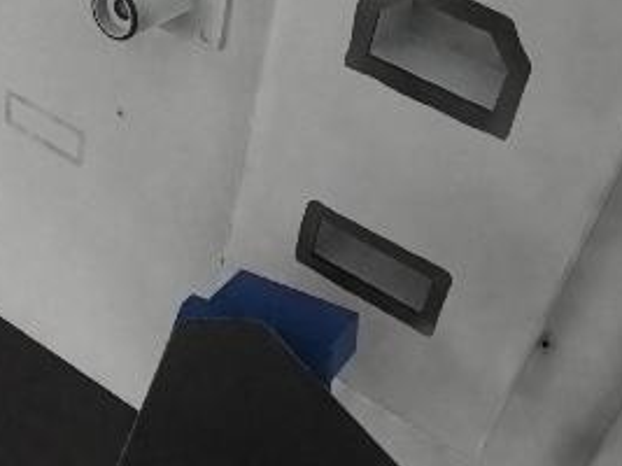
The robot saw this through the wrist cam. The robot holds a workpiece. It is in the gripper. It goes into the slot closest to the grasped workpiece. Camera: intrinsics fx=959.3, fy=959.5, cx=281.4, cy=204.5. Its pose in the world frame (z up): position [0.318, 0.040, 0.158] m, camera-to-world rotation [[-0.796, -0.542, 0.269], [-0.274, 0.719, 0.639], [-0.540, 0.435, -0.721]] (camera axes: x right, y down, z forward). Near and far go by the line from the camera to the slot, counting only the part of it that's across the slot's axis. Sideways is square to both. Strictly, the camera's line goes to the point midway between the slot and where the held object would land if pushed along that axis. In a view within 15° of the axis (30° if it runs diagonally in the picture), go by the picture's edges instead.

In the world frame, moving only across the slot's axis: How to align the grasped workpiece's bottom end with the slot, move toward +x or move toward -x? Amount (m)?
-x, 0.0029 m
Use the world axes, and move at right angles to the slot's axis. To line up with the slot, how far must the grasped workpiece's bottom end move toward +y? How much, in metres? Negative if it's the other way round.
0.0005
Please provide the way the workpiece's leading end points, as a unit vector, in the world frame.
[0.03, 0.00, -1.00]
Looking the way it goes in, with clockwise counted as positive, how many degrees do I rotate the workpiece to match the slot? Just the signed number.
+10.7
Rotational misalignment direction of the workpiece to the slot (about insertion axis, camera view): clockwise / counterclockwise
counterclockwise
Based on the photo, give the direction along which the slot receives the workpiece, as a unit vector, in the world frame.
[0.00, 0.00, -1.00]
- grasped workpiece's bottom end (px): x=297, y=309
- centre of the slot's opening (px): x=369, y=267
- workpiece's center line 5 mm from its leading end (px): x=278, y=329
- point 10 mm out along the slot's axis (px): x=335, y=301
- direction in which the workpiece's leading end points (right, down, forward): [0.51, -0.45, 0.73]
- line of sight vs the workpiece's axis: 46.8°
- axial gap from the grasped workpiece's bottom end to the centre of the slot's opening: 0.0160 m
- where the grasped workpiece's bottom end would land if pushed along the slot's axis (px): x=354, y=254
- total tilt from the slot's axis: 2.0°
